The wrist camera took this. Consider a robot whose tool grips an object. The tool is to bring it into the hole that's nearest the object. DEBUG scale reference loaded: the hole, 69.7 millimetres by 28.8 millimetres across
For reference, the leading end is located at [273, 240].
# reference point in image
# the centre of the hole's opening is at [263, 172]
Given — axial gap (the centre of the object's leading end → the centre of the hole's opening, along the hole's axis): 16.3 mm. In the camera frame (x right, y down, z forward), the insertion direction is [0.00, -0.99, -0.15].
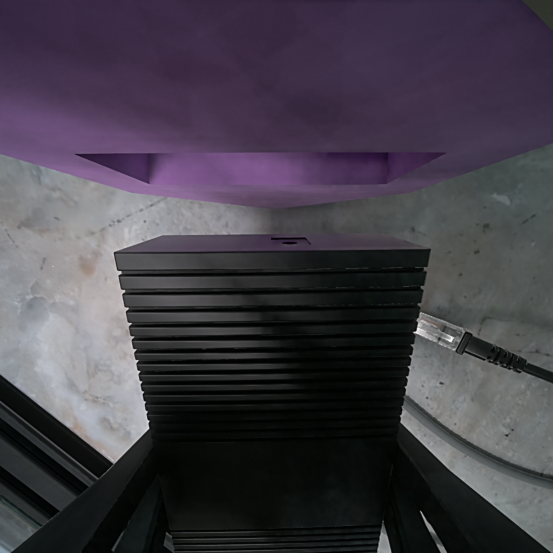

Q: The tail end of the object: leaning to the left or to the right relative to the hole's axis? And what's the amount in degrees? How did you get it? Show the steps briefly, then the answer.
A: Leading end at [273, 240]
50 mm back along its center line: [275, 398]
If it were straight, that would be at [273, 416]
The difference has a component of 2.8 px to the right
At about 3.31 px/mm, that's 2.8 / 3.31 = 0.8 mm
Its tail end leans asin(0.8 / 50) = 1° that way, so its leading end points to the left
Answer: 1° right

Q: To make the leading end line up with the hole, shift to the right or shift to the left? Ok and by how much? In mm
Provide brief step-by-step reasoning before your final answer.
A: Leading end at [273, 240], hole at [263, 172]
Gap along the axis ≈ 16.3 mm
Pushed straight in, it lands at [273, 174]
Its miss has a component of 10.5 px to the right
Scale that way ≈ 4.1 px/mm
Offset = 10.5 / 4.1 = 2.6 mm
Answer: 2.6 mm left

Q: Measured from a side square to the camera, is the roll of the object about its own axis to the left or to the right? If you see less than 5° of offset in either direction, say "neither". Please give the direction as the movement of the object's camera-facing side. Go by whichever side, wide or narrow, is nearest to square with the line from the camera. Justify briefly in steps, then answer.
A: Across its leading end, its midline runs from [142, 242] to [402, 239]
Square to the camera, that would run from [142, 242] to [403, 239]
So it's rolled about 0°
Answer: neither

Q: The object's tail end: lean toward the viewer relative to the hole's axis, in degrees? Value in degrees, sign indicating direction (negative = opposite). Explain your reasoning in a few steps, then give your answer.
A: If it were straight, the object would be seen about 91° from end-on
It's seen about 99° from end-on
Its tail end leans 99 - 91 = 8° away from the viewer, so its leading end points toward the viewer
Answer: -8

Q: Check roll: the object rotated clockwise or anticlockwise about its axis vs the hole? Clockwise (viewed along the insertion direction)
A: clockwise

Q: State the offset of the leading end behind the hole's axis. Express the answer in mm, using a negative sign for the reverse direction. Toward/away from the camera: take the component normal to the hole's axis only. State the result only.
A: +1.5

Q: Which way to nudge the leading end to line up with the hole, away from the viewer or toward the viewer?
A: toward
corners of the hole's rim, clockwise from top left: [71, 153], [449, 151], [385, 184], [150, 184]
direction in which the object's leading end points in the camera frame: [-0.01, -0.95, -0.30]
